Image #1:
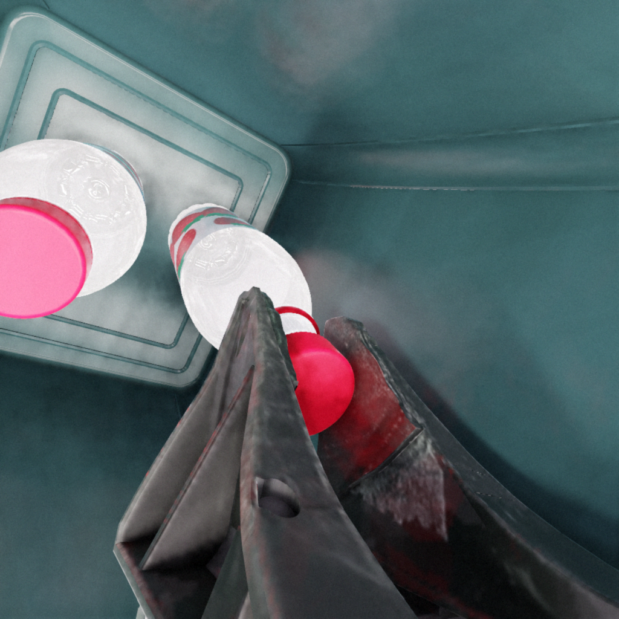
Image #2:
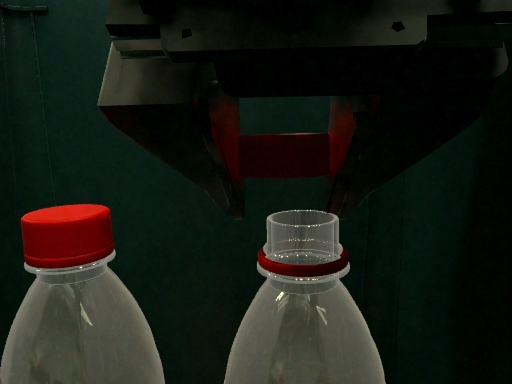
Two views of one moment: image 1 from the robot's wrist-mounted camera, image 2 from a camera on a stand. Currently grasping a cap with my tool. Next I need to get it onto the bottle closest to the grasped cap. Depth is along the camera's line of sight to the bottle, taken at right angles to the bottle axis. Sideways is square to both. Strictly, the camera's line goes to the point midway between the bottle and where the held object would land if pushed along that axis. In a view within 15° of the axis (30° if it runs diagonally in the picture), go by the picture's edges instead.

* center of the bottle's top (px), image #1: (295, 359)
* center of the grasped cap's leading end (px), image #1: (295, 375)
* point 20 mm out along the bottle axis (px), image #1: (315, 387)
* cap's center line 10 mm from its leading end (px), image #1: (307, 390)
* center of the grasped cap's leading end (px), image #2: (283, 173)
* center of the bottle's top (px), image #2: (302, 217)
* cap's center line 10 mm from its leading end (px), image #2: (283, 144)
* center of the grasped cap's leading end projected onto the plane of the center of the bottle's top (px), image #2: (284, 217)
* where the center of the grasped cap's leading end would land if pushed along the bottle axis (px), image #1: (281, 354)

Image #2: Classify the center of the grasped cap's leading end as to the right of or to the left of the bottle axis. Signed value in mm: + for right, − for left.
-6.1

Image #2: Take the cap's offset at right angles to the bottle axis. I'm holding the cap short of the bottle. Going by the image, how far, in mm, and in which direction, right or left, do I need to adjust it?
6.1 mm, right

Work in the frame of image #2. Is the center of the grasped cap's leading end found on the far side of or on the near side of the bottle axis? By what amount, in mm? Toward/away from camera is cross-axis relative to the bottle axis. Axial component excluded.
far side, 0.6 mm

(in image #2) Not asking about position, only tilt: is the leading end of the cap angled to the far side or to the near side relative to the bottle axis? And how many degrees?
near side, 1 degree
